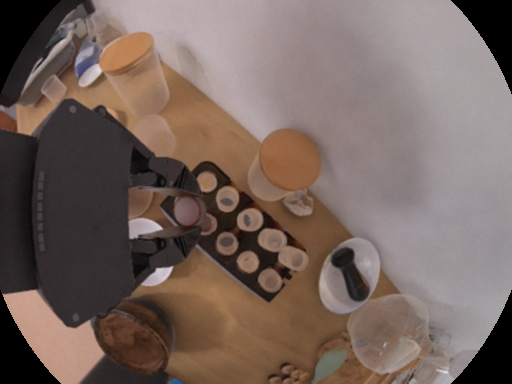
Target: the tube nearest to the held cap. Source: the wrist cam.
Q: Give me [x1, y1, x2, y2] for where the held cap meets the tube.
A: [160, 170, 260, 270]
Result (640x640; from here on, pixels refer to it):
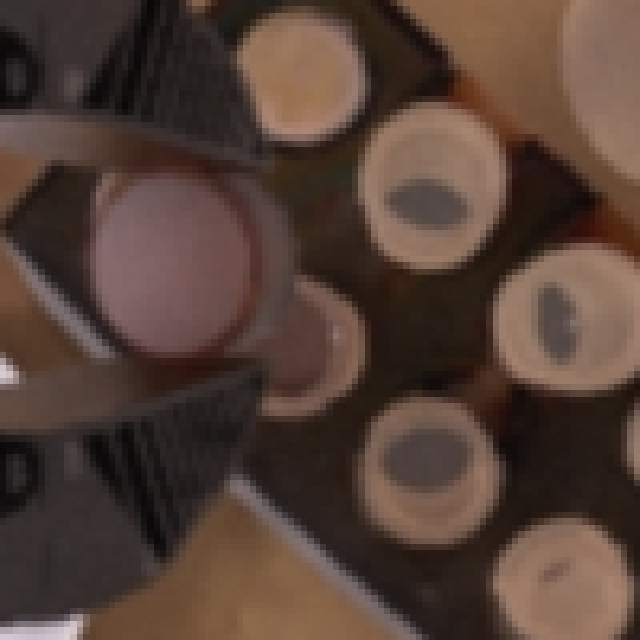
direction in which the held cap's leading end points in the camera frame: [0.08, 0.06, 0.99]
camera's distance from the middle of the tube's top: 23.3 cm
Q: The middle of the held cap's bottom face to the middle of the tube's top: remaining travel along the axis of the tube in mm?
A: Hard to tell from nearly end-on: roughly 18 to 42 mm. A side view would settle it.
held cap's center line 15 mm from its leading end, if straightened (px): [194, 253]
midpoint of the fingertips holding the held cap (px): [198, 264]
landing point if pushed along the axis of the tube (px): [242, 274]
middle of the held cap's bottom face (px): [210, 261]
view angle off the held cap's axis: 24 degrees
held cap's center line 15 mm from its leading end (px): [170, 264]
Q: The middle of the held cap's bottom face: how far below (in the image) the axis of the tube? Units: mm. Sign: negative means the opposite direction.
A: -13.1
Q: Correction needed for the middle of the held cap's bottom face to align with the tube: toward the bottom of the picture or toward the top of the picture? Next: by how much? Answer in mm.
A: down, 13.1 mm
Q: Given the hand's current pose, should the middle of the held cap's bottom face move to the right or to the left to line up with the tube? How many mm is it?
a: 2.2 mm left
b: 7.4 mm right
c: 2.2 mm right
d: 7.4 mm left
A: b
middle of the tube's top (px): [278, 345]
